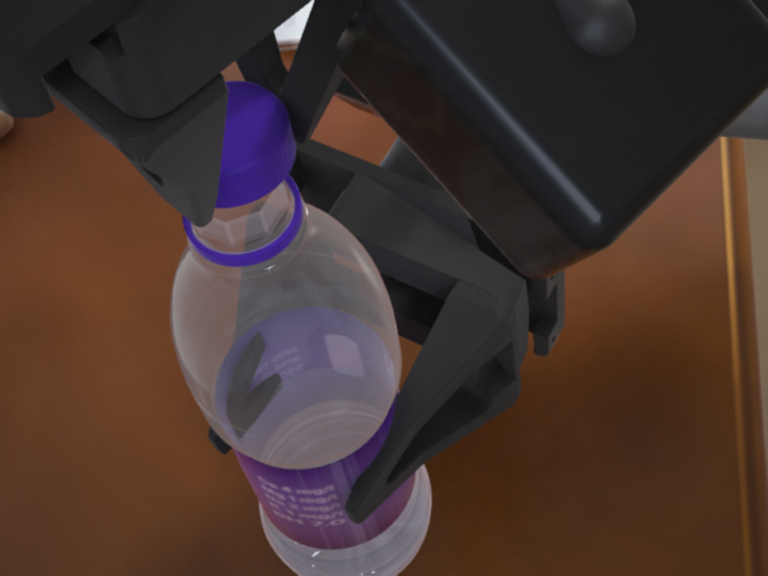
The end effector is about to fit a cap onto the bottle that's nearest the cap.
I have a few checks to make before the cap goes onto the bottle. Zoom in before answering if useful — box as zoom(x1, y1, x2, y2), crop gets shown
zoom(100, 40, 340, 280)
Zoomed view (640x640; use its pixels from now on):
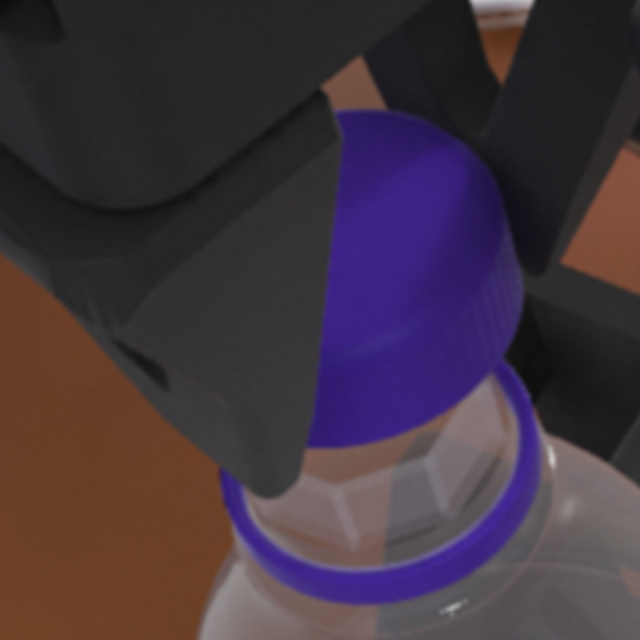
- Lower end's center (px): (356, 318)
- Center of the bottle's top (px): (352, 383)
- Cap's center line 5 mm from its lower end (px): (341, 279)
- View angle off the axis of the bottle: 39.7°
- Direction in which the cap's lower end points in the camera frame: [0.15, 0.58, 0.80]
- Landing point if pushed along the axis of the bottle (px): (372, 364)
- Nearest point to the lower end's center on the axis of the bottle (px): (336, 337)
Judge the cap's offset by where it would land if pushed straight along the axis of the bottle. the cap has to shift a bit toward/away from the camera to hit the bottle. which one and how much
toward, 1.3 mm
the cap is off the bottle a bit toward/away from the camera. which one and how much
away, 1.3 mm
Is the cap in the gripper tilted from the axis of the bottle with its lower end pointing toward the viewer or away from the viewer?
Toward
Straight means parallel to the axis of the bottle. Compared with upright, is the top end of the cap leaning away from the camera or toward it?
away
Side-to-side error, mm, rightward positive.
2.2 mm
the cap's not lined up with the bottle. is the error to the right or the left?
to the right
